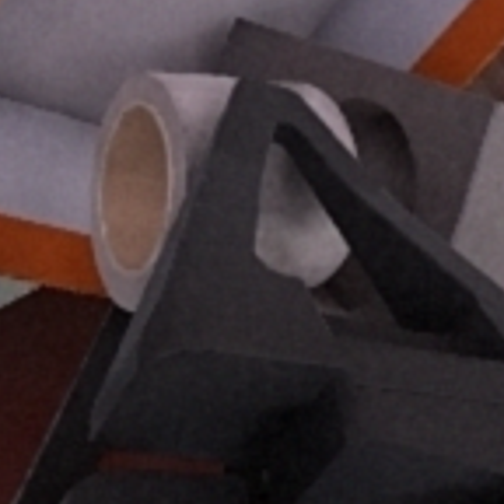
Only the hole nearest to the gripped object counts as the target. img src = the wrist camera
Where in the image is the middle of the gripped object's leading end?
(297, 180)

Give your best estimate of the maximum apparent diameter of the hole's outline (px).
217

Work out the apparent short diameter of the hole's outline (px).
135

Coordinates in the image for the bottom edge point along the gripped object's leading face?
(289, 284)

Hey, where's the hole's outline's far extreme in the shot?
(282, 180)

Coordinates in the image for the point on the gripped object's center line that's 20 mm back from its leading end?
(226, 182)

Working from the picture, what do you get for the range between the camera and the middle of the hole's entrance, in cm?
19.3 cm

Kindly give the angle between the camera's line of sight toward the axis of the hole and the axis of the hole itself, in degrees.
49

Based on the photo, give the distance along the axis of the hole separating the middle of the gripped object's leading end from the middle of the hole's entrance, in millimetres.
17

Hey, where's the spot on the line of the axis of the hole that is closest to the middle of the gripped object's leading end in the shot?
(289, 182)

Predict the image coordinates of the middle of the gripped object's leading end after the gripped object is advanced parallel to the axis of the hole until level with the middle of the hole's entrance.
(349, 196)

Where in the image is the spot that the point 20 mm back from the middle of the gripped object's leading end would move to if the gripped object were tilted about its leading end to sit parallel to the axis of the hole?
(230, 159)

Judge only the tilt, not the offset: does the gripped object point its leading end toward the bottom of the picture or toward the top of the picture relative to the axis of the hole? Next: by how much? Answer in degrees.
14° up

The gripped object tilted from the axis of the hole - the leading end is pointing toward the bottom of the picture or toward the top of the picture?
up
